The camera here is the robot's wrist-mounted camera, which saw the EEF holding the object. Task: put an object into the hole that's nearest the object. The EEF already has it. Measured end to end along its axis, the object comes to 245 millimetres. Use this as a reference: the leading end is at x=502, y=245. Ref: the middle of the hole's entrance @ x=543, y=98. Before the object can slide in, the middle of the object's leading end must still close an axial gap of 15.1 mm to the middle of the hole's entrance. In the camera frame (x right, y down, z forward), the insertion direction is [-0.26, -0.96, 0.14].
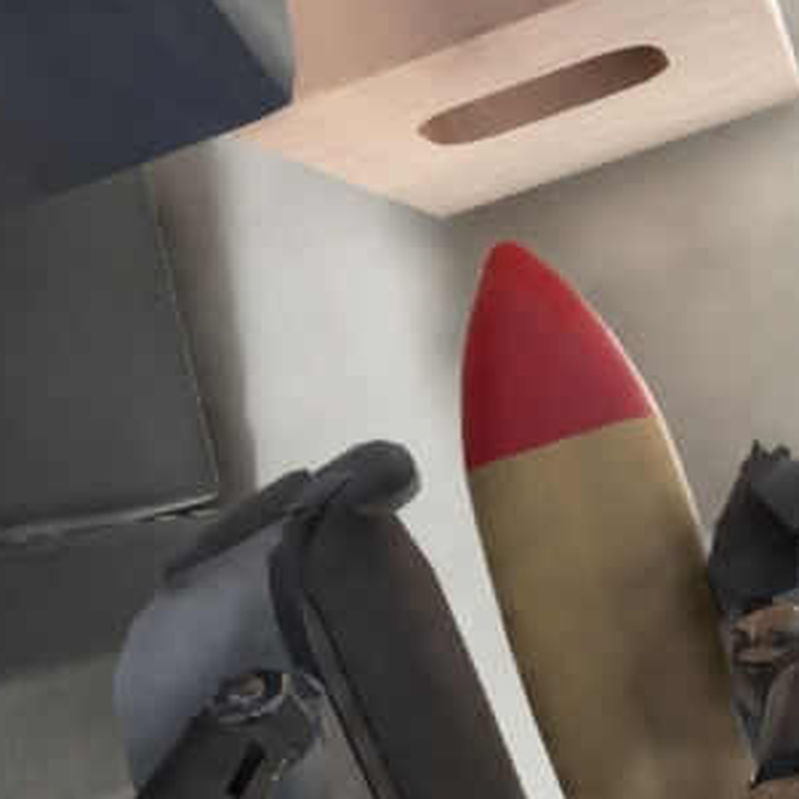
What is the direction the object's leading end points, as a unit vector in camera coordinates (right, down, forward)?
[-0.26, -0.94, 0.22]

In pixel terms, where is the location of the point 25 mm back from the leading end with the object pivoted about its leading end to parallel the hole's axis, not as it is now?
x=561, y=449

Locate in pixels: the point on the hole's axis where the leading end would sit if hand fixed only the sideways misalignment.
x=579, y=220

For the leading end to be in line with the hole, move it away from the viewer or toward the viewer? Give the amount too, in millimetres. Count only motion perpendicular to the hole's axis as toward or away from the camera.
1.7 mm toward

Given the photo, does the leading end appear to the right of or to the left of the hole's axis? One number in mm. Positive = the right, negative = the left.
-9.4

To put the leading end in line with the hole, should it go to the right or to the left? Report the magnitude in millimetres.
9.4 mm right

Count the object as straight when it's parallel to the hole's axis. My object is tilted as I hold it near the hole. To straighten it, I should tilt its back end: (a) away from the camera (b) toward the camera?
a

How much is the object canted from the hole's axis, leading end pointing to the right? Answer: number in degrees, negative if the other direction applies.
-1

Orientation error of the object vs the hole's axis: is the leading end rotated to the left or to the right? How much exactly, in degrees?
1° left
